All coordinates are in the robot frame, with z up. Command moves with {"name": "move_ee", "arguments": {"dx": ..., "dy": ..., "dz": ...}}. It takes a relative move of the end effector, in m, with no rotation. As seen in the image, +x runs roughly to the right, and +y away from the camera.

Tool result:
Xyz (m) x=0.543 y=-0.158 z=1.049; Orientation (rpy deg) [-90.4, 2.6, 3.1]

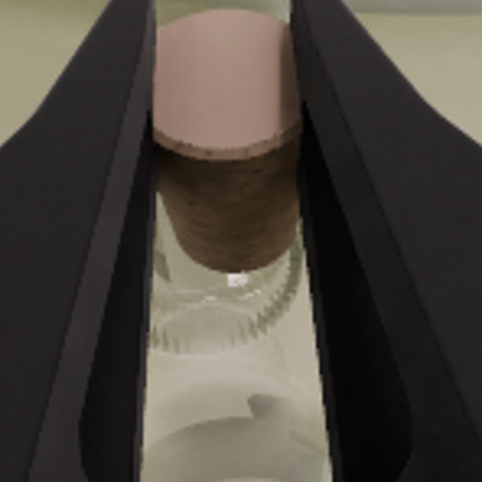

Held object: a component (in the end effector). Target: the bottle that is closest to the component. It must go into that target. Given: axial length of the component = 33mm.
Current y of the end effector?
-0.158
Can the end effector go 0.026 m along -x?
{"name": "move_ee", "arguments": {"dx": -0.026, "dy": 0.000, "dz": 0.000}}
